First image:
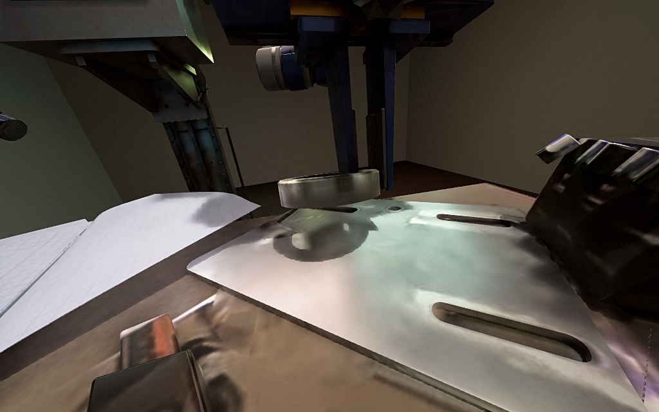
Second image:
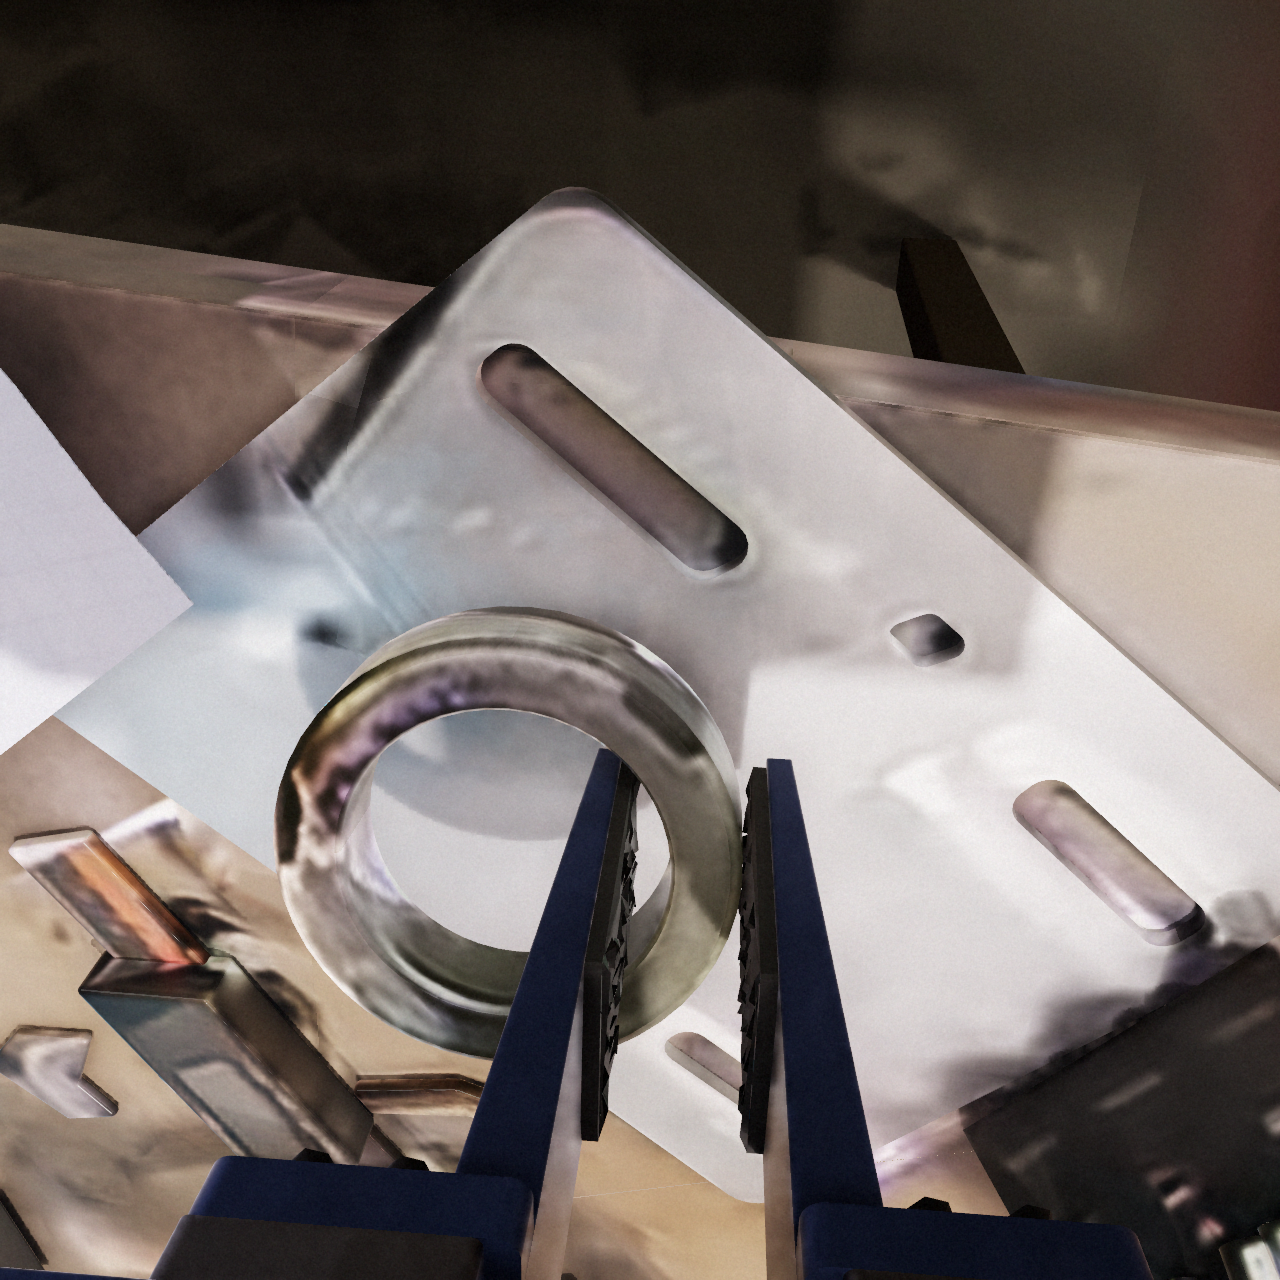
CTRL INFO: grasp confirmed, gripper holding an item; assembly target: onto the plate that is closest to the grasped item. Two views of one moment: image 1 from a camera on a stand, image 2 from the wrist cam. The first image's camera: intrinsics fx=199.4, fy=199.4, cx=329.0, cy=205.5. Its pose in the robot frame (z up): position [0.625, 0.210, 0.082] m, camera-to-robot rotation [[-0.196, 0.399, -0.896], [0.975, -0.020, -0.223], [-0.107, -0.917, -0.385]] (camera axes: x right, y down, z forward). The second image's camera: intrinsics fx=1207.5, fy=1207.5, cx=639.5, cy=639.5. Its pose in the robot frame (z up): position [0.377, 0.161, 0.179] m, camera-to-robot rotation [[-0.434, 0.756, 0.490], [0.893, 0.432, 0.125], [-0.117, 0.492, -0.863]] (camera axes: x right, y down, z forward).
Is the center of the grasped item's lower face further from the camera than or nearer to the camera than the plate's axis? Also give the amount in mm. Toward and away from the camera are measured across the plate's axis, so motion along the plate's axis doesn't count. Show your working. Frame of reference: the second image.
The second image: leading end at (521, 817), plate at (689, 793)
The first image: leading end at (330, 197), plate at (372, 236)
Let g be the gap along the axis, d the offset away from the second image's camera, and s the offset to the right in the second image
s ≈ -26.3 mm
In the second image it looks 7.2 mm out along the axis: 0.6 g + 0.79 d + 0.08 s = 7.2
In the first image it looks 26.8 mm out along the axis: 0.85 g - 0.51 d + 0.13 s = 26.8
Solving: g = 29.3 mm, d = -10.5 mm
Answer: 10.5 mm nearer

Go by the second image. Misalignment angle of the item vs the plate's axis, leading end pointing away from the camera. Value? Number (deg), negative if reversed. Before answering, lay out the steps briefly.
If it were straight, the item would be seen about 40° from end-on
It's seen about 28° from end-on
Its tail end leans 40 - 28 = 12° nearer to the camera, so its leading end points further from the camera
Answer: 12

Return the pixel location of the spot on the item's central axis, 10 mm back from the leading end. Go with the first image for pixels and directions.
(328, 183)

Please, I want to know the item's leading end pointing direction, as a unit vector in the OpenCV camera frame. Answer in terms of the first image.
[0.11, 0.98, 0.19]

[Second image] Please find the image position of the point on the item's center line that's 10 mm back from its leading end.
(510, 848)

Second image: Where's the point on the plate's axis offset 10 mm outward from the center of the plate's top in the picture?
(684, 828)

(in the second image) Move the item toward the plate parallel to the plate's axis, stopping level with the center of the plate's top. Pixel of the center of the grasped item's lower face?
(555, 714)

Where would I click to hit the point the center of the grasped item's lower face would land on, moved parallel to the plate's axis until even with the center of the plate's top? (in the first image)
(334, 233)
